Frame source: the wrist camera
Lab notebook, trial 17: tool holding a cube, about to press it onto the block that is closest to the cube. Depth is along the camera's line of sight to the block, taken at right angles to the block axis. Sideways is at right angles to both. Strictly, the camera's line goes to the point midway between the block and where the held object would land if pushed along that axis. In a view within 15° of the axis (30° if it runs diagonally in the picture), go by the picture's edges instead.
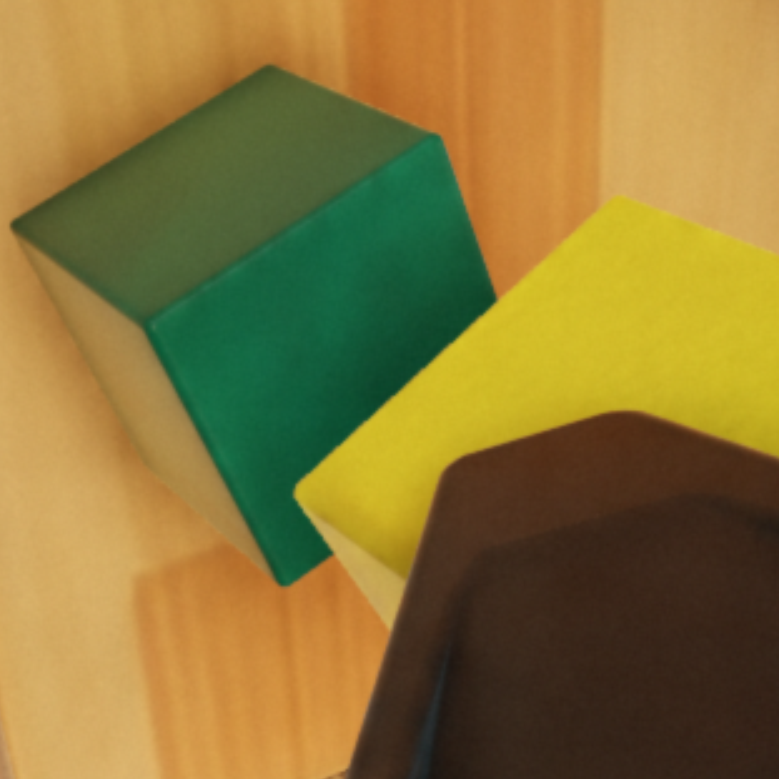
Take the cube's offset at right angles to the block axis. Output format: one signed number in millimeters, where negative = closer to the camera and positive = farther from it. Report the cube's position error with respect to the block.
-3.1
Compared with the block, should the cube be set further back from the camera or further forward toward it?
Further back
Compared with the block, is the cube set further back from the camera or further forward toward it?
Further forward
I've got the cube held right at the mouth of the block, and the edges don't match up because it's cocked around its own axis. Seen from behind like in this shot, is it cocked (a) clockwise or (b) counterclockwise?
b
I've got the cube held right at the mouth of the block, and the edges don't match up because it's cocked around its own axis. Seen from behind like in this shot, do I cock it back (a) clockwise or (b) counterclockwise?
a
